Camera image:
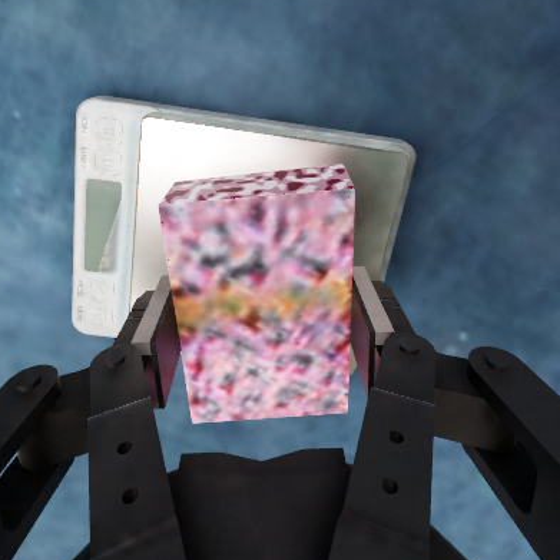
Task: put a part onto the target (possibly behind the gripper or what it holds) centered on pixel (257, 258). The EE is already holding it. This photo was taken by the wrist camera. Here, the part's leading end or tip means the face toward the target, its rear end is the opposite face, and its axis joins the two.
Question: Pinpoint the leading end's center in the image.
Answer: (263, 285)
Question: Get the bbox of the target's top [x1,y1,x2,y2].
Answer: [124, 112, 413, 378]
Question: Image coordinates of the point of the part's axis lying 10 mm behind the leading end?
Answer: (264, 304)
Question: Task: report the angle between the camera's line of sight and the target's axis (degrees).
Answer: 29
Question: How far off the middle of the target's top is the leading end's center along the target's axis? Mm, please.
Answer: 13 mm
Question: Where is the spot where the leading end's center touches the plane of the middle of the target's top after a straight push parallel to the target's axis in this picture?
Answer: (264, 267)
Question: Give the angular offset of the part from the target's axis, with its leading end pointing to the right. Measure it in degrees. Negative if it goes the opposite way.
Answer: -1
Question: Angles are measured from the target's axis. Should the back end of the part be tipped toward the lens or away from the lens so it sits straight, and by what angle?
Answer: Toward the lens, 6°
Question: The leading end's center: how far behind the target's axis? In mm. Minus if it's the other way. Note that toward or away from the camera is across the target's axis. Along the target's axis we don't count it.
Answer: 4
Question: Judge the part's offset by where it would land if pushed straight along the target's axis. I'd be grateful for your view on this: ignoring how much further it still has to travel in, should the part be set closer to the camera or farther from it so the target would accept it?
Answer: closer
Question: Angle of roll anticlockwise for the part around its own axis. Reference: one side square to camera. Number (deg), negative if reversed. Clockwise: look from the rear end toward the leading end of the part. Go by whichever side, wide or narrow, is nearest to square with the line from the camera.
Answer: 3
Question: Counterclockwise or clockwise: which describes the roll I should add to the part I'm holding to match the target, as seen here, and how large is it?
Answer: Clockwise, 12°.
